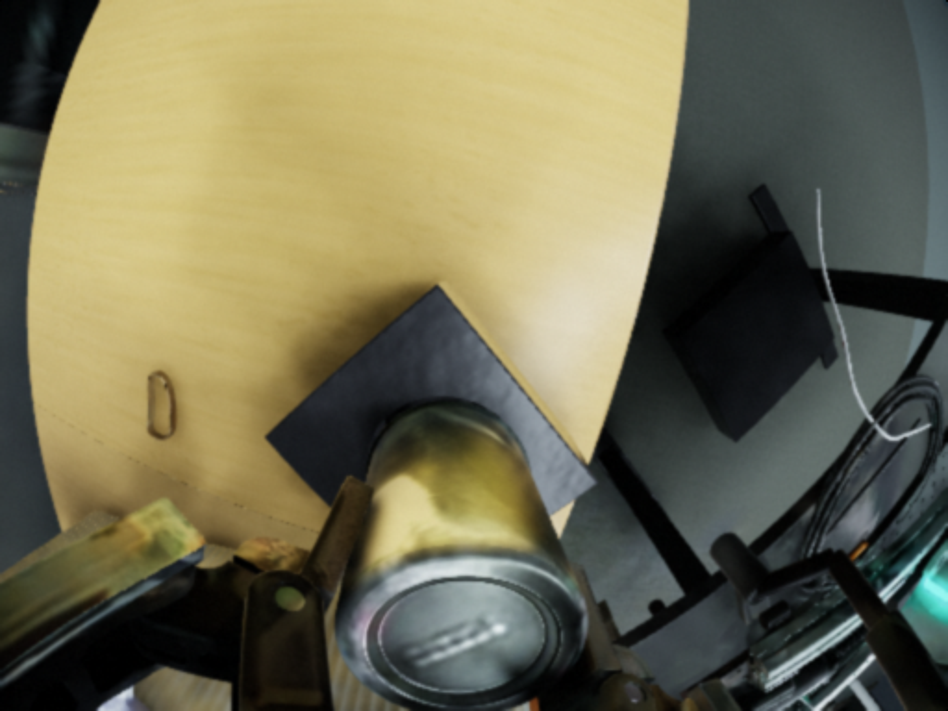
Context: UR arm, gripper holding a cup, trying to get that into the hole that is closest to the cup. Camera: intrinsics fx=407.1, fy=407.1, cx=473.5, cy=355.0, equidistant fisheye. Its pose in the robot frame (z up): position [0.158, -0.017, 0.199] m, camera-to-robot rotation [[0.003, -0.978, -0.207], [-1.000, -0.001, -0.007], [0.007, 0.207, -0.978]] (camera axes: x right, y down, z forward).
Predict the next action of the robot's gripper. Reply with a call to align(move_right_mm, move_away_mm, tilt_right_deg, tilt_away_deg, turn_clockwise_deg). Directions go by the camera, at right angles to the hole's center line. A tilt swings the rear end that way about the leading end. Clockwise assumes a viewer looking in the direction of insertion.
align(-1.4, 0.4, -4, 9, 0)

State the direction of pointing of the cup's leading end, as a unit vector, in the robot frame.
[-0.15, 0.08, -0.99]

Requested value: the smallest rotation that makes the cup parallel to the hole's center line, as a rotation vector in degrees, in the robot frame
[-5, -9, 0]

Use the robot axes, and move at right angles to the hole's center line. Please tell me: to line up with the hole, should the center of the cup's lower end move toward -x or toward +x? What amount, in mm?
0.3 mm -x

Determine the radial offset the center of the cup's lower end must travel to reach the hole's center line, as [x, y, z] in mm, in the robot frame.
[-0.3, 1.5, 0.0]
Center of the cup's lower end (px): (448, 481)
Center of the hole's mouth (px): (446, 472)
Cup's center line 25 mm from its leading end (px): (451, 508)
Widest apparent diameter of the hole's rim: 159 px
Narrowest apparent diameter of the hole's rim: 138 px
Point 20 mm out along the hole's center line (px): (443, 498)
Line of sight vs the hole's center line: 29°
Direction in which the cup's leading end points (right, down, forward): [-0.09, -0.06, 0.99]
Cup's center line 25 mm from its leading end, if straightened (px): (445, 517)
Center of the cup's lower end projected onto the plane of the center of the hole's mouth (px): (449, 471)
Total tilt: 10°
